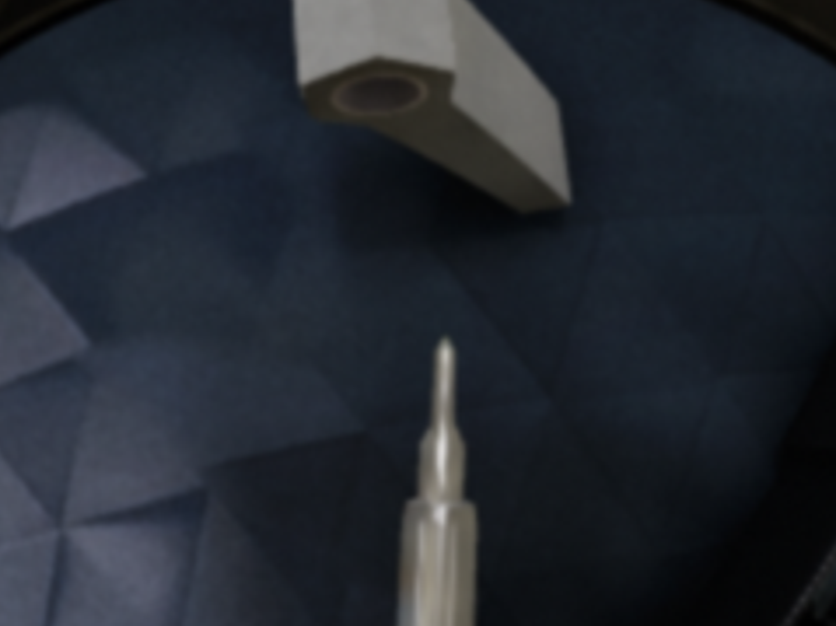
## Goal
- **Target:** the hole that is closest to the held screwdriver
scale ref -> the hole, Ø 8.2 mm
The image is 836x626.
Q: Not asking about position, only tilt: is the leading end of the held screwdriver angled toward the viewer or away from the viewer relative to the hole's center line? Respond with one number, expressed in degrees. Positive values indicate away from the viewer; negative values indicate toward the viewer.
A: 0.9
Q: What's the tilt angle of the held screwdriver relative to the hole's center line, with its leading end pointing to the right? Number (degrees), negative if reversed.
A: 6.9
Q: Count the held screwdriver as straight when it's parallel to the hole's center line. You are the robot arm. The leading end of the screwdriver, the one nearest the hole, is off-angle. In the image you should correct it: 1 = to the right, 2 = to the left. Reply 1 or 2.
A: 2
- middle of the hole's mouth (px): (379, 95)
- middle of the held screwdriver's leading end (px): (445, 336)
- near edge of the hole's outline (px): (375, 77)
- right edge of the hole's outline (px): (421, 91)
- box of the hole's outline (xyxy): [336, 76, 421, 112]
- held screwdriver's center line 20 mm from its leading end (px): (437, 554)
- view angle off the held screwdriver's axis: 81.9°
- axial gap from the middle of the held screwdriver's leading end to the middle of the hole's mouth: 25.9 mm
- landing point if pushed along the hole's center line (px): (419, 83)
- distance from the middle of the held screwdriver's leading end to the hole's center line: 4.3 mm
